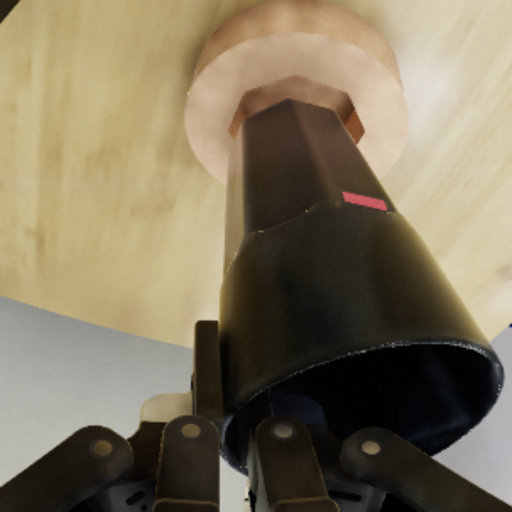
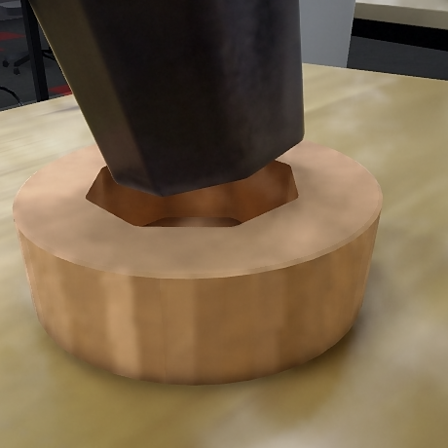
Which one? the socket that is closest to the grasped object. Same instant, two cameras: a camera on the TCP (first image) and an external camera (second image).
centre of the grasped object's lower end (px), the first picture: [289, 151]
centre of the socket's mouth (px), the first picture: [296, 131]
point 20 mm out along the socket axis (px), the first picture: [295, 163]
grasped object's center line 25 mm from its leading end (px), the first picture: [299, 186]
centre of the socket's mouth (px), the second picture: [191, 180]
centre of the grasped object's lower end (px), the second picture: [207, 149]
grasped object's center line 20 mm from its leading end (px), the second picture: [188, 75]
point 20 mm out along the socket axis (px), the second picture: [189, 107]
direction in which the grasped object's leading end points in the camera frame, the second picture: [0.29, 0.78, 0.55]
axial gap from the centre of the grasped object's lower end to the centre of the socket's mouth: 8 mm
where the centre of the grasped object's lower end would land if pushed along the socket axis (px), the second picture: [207, 176]
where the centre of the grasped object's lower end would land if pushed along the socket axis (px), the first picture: [290, 139]
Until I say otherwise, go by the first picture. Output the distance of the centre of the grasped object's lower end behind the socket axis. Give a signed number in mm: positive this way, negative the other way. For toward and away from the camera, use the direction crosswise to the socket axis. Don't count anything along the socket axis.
5
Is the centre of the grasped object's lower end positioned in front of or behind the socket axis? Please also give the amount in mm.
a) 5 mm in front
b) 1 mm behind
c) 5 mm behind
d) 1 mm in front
c
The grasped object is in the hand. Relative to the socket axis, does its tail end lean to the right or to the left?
right
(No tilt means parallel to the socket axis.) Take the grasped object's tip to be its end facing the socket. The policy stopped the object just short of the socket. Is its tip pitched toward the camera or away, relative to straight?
Its tip is pitched away from the camera.
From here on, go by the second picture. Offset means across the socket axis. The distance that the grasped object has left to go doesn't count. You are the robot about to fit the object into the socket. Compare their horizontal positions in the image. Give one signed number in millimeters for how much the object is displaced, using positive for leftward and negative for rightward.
-4 mm
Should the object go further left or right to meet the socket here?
left
